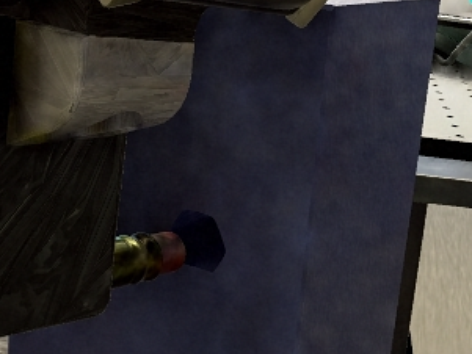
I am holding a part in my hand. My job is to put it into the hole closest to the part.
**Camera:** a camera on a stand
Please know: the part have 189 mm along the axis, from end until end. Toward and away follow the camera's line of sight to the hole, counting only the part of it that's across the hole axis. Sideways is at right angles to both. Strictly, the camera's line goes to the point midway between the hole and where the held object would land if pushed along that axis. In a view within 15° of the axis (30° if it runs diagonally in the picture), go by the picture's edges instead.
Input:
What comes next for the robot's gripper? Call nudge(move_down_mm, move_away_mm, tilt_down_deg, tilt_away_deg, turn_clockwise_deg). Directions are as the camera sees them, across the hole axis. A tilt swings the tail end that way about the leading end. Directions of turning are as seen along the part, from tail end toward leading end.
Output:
nudge(0.3, -1.6, 9, -6, 0)

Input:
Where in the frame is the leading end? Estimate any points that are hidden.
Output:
[173, 251]

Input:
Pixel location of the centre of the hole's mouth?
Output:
[196, 243]

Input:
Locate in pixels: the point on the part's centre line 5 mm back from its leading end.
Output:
[147, 256]

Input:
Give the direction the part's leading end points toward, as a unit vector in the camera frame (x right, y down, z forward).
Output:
[0.50, -0.11, 0.86]

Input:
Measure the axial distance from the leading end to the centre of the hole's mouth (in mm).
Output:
4

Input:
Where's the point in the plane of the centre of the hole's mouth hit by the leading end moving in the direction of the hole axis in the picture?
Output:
[188, 244]

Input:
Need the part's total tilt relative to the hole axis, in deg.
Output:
11
